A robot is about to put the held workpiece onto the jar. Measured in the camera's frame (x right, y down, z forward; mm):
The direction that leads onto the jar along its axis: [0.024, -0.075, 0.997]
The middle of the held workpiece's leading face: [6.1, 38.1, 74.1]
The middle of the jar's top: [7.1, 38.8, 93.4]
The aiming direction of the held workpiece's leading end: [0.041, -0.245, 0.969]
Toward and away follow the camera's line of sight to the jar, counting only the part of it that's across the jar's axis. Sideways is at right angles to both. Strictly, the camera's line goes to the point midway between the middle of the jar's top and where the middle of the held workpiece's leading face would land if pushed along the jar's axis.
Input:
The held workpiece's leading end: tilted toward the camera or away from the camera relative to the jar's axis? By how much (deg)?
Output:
Toward, 10 degrees
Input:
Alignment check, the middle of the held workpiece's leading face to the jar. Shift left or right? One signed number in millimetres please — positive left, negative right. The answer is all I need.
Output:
-0.3
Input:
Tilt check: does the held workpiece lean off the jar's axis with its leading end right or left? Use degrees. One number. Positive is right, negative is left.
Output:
2
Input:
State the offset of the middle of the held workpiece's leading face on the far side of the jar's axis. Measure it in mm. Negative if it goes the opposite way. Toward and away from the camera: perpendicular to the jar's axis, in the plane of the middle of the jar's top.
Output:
-2.2
